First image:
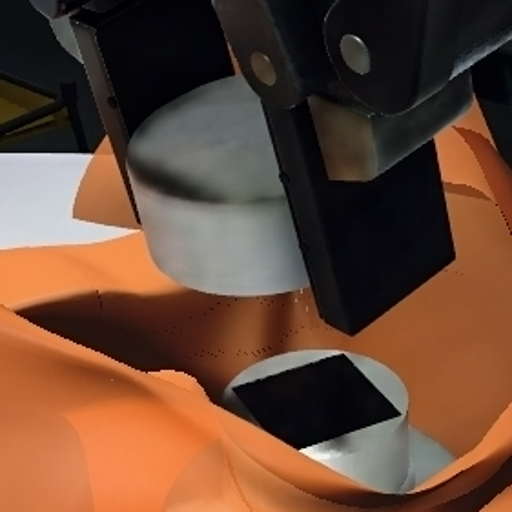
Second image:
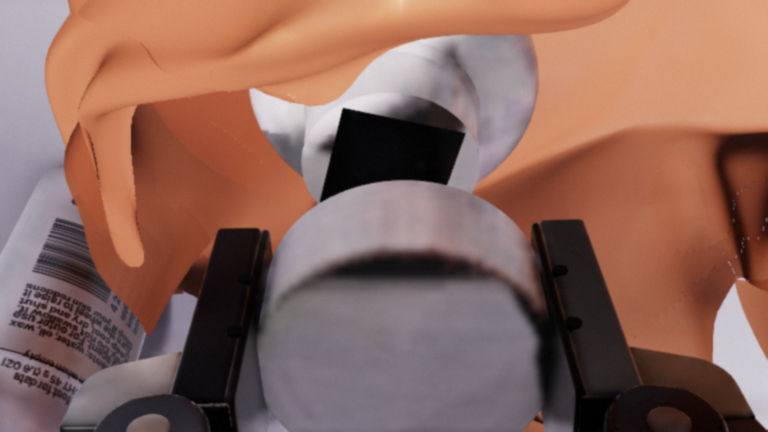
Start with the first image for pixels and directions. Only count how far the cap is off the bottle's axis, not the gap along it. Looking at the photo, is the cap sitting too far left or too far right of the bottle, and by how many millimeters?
Too far left, 4.1 mm
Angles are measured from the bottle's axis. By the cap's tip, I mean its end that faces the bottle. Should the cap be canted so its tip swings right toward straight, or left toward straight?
Left
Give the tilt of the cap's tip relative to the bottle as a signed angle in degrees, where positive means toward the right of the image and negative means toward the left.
+6°
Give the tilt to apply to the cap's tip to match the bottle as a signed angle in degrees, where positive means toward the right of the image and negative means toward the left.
-6°
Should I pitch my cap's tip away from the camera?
No.
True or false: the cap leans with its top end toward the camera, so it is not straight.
True
